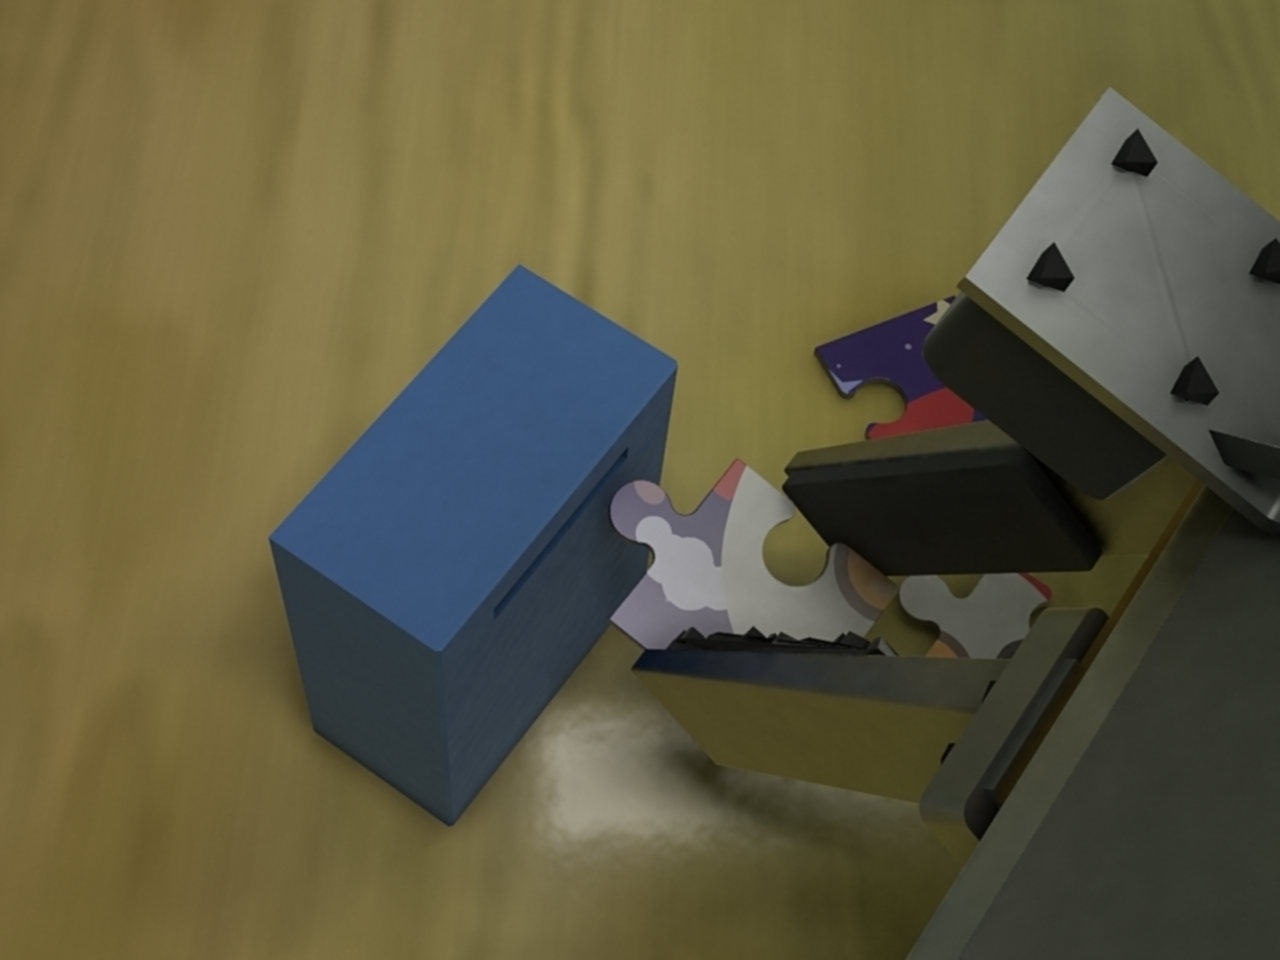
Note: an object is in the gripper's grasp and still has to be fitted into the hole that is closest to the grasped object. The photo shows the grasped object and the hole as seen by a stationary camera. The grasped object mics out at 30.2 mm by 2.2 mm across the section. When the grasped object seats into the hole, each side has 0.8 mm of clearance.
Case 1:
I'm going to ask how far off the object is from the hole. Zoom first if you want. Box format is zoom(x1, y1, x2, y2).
zoom(410, 270, 960, 820)
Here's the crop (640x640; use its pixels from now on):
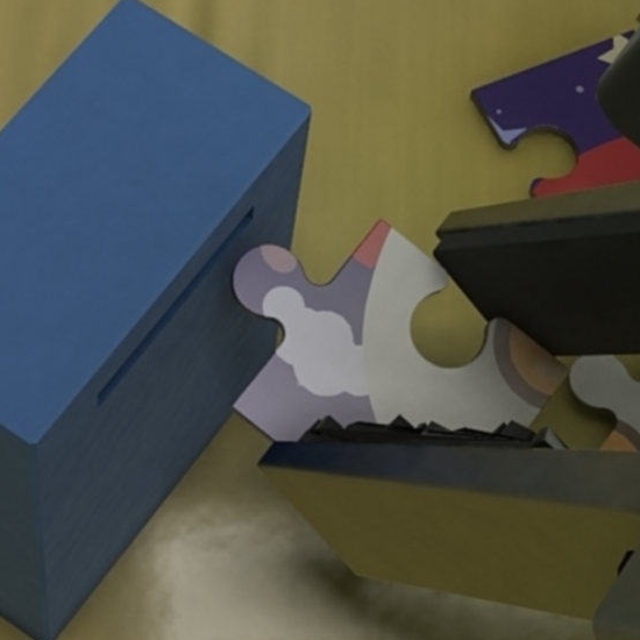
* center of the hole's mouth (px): [177, 304]
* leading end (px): [239, 258]
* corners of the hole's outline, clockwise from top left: [254, 204], [252, 220], [97, 408], [97, 394]
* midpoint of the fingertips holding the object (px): [409, 390]
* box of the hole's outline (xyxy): [97, 204, 254, 408]
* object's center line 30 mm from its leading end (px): [429, 411]
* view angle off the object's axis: 89 deg
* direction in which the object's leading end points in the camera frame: [-0.78, -0.62, 0.02]
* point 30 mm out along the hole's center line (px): [386, 440]
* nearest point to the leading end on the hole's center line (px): [186, 310]
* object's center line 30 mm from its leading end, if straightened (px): [443, 389]
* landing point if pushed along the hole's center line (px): [230, 253]

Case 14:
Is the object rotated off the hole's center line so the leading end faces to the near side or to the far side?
near side

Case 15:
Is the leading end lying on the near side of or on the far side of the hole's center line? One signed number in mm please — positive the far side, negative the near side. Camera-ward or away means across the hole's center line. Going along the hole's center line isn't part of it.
8.2

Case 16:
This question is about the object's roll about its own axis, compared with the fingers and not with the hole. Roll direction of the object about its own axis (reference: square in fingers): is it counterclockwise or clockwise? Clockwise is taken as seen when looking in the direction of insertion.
counterclockwise

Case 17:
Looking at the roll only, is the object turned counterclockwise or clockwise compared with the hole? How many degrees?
counterclockwise, 13 deg

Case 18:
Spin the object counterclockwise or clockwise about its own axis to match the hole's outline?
clockwise

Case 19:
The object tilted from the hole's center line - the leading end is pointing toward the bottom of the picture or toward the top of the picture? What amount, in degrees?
up, 6 deg

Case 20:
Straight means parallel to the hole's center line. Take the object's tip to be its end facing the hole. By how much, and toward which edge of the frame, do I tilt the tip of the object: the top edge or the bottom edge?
6° toward the bottom edge

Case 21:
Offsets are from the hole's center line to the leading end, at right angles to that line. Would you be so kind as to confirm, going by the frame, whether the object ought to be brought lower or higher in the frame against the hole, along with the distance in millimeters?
Lower, 8.7 mm

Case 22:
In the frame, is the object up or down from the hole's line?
It's up from the line in the frame.
